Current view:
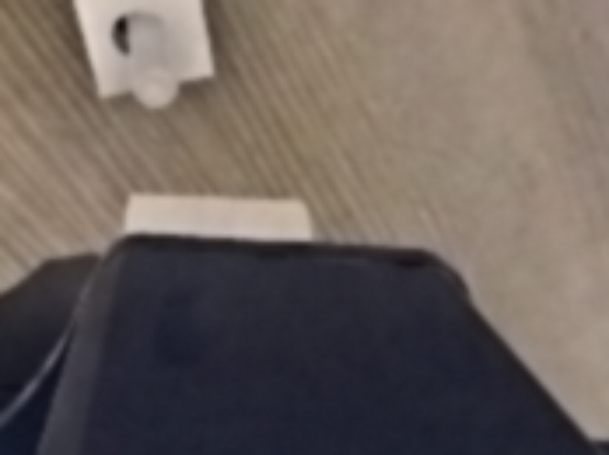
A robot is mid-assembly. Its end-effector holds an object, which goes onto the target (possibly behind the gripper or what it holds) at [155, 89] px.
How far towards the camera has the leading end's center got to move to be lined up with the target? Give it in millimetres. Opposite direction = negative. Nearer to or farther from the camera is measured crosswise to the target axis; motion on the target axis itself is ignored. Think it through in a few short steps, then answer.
Leading end at (213, 267), target at (155, 89)
Gap along the axis ≈ 38.4 mm
Pushed straight on, it lands at (191, 159)
Its miss has a component of 74.1 px further from the camera
Scale that way ≈ 4.19 px/mm
Offset = 74.1 / 4.19 = 17.7 mm
Answer: +17.7
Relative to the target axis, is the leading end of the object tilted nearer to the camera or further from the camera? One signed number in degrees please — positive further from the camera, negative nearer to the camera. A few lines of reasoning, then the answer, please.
Leading end at (213, 267)
10 mm back along its center line: (214, 302)
If it were straight, that would be at (221, 304)
The difference has a component of 3.4 px nearer to the camera
At about 4.62 px/mm, that's 3.4 / 4.62 = 0.7 mm
Its rear end leans asin(0.7 / 10) = 4° that way, so its leading end points further from the camera
Answer: +4
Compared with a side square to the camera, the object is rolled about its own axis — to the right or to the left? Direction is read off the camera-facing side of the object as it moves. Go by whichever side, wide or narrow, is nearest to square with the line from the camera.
right
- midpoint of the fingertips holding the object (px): (214, 323)
